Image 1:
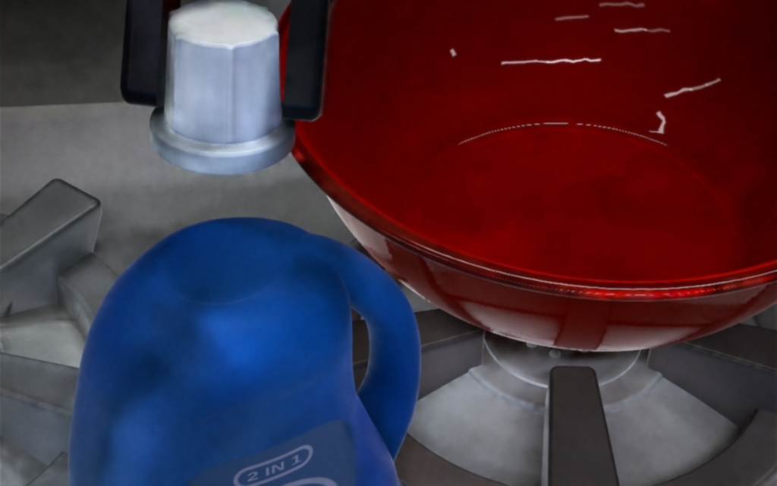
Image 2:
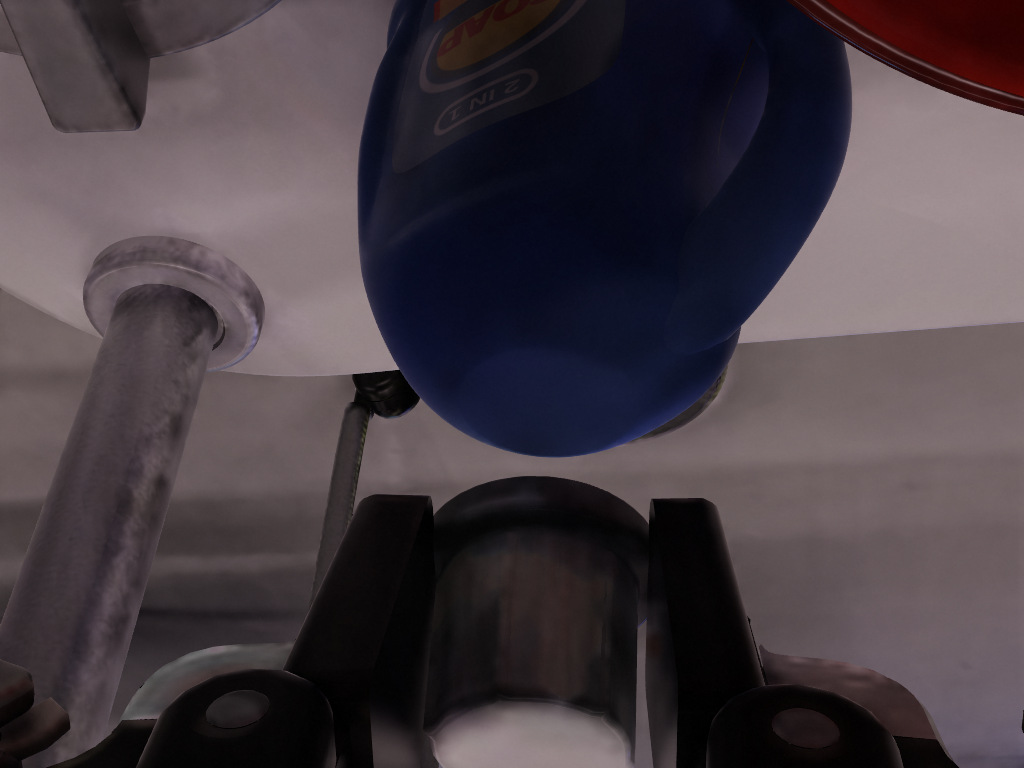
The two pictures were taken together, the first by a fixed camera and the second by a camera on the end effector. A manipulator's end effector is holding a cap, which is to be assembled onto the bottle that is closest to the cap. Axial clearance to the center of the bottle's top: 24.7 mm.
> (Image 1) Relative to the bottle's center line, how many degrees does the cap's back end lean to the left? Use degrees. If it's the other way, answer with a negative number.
-2.7
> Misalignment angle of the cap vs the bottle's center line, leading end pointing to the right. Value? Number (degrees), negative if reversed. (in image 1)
-2.7
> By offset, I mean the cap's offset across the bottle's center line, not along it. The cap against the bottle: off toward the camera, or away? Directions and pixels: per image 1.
away
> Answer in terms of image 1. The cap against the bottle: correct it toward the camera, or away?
toward the camera
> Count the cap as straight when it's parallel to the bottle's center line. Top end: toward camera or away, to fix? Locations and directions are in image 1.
toward
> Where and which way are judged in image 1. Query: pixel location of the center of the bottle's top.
(221, 260)
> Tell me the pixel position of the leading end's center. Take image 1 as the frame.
(222, 140)
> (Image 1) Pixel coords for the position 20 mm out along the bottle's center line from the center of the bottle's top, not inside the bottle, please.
(217, 178)
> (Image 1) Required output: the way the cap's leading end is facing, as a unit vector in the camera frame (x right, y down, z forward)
[-0.05, 0.84, 0.54]
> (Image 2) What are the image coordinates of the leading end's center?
(540, 554)
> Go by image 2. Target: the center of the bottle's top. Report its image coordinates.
(549, 404)
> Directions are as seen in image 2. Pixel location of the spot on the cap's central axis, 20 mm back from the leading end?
(531, 717)
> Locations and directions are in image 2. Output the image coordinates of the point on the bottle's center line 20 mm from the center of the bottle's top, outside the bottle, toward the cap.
(539, 542)
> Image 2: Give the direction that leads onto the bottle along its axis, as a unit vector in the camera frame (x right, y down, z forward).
[0.08, -0.78, 0.62]
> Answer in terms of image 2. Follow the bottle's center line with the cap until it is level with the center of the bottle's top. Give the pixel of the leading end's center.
(552, 378)
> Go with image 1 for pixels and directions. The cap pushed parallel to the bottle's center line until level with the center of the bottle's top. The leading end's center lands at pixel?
(228, 242)
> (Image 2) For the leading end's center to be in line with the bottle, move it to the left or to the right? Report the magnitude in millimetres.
Left, 0.2 mm
